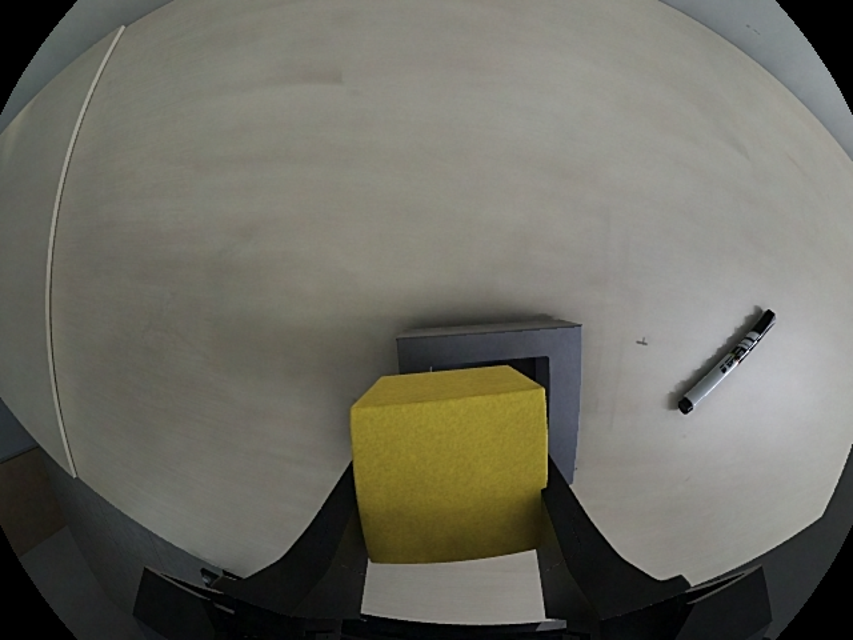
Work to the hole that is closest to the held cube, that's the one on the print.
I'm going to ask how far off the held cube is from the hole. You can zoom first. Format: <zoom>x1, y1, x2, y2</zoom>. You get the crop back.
<zoom>300, 270, 640, 610</zoom>
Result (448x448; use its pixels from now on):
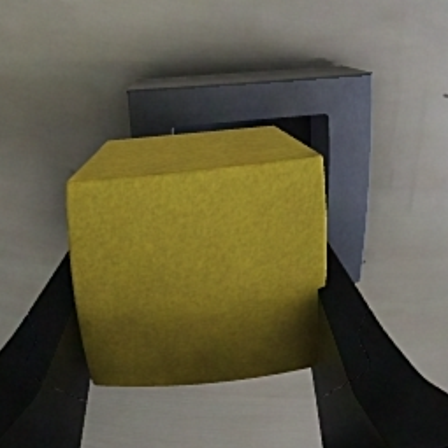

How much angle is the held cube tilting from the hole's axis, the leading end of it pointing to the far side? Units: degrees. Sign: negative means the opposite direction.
5

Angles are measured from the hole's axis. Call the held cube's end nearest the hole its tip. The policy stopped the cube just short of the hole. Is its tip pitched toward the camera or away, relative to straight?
Its tip is pitched away from the camera.

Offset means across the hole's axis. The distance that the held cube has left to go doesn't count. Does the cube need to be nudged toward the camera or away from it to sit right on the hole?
Away from it

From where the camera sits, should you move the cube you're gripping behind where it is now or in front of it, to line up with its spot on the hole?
Behind

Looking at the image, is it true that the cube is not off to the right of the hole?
Yes

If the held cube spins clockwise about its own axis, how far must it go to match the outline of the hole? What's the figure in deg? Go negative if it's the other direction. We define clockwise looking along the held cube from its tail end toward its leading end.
2

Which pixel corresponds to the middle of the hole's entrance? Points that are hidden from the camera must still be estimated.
(253, 195)

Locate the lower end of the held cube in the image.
(196, 214)

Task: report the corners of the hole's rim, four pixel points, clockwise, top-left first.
(168, 125), (329, 113), (325, 252), (178, 266)

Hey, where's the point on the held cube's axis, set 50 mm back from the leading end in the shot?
(201, 277)

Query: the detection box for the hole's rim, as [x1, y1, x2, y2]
[168, 113, 329, 266]

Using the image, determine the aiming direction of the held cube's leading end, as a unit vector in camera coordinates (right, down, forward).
[0.04, 0.01, 1.00]

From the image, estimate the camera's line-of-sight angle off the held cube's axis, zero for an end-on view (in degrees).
19°

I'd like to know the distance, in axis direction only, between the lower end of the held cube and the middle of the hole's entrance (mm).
23.6 mm

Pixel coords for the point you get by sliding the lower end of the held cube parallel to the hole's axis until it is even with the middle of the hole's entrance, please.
(195, 190)

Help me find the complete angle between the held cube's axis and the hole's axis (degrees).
5°
